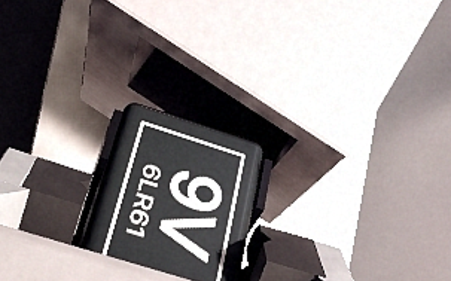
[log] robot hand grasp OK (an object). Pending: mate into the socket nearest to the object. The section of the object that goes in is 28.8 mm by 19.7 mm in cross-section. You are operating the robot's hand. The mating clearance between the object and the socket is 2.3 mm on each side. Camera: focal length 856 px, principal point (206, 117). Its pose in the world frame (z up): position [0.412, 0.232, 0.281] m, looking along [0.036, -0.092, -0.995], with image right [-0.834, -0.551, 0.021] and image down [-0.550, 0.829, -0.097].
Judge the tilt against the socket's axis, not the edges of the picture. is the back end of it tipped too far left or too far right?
right
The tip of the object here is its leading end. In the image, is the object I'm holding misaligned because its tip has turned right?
No
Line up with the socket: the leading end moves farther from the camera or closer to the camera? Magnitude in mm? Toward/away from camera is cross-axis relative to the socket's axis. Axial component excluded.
0.0 mm
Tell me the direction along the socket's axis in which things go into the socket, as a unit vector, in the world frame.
[0.00, -0.96, -0.28]
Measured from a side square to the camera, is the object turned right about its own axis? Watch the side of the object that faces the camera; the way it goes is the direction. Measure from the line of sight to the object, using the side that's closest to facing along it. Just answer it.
yes
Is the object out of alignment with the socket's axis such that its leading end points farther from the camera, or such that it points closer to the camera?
farther
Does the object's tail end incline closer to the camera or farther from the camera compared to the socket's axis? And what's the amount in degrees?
closer, 16°
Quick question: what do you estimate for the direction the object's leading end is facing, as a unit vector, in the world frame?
[0.30, -0.81, -0.50]
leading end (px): (184, 143)
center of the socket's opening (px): (206, 111)
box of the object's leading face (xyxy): [103, 98, 262, 190]
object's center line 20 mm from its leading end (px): (161, 237)
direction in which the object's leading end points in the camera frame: [0.19, -0.79, 0.58]
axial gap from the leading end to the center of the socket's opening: 7.7 mm
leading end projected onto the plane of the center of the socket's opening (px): (206, 111)
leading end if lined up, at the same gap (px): (184, 143)
